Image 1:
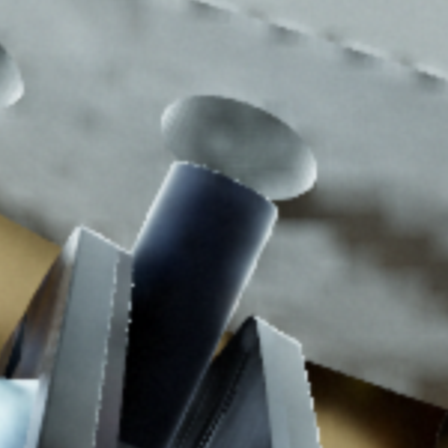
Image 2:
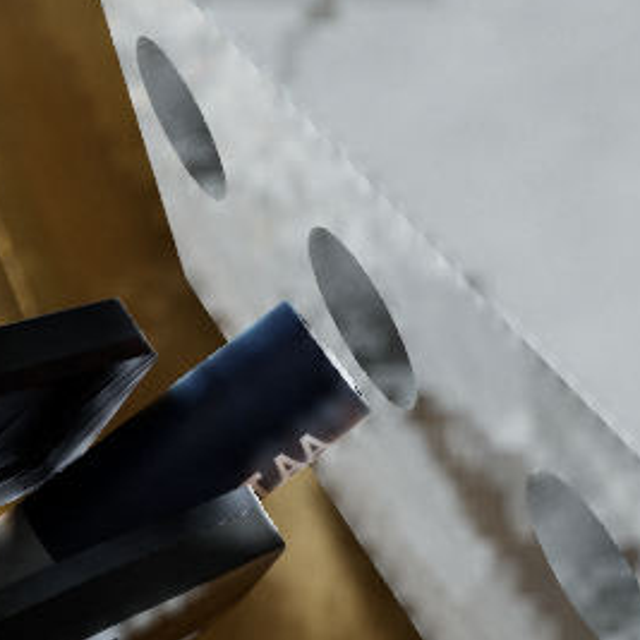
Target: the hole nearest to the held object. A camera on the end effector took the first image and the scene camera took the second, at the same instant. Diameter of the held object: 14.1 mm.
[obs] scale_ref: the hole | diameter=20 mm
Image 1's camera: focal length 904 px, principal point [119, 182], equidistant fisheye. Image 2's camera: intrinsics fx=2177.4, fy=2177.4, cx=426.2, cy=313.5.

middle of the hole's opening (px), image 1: [237, 150]
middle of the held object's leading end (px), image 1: [226, 185]
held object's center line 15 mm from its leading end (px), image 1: [174, 298]
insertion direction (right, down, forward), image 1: [0.40, -0.80, 0.46]
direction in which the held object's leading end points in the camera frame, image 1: [0.43, -0.89, 0.15]
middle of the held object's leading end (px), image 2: [332, 354]
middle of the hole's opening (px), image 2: [361, 318]
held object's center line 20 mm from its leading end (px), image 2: [168, 479]
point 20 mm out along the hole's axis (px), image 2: [180, 415]
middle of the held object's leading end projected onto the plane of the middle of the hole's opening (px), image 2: [365, 336]
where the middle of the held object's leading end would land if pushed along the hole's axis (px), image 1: [237, 161]

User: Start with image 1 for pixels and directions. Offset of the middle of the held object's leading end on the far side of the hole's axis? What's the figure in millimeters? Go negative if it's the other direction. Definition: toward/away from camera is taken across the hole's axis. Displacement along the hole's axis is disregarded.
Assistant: +2.3

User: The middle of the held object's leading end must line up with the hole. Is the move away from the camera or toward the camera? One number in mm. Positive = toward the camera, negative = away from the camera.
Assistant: +2.3

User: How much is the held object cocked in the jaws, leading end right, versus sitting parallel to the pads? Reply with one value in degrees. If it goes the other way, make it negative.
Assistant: +1

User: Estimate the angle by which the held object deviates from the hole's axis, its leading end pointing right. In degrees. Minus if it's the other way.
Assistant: +2

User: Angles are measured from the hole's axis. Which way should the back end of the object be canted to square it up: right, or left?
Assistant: It should be canted right.

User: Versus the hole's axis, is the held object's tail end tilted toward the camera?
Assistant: no

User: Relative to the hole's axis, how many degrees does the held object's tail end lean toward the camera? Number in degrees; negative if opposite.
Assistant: -19
